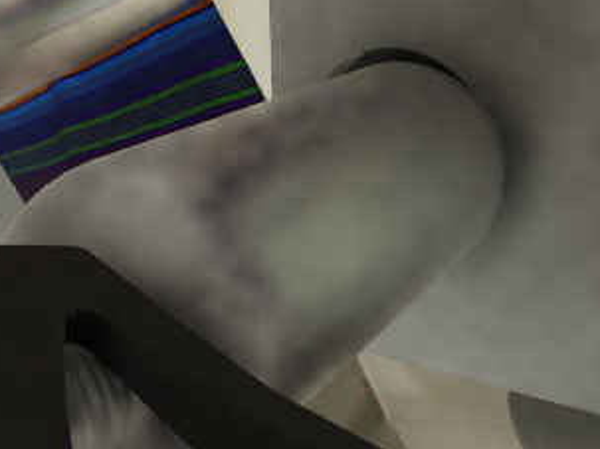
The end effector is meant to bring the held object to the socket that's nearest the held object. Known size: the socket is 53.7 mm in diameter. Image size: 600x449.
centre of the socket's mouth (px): [394, 151]
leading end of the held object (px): [404, 166]
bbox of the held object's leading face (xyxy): [311, 61, 506, 264]
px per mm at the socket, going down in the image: 3.7
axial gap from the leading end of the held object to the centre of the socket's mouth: 0.009 m
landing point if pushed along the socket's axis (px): [418, 156]
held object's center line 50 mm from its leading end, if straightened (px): [304, 232]
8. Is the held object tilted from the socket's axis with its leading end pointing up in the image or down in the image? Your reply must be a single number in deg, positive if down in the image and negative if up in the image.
4
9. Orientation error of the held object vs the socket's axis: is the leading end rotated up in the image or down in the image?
down
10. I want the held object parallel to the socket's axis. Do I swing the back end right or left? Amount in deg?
left, 3°
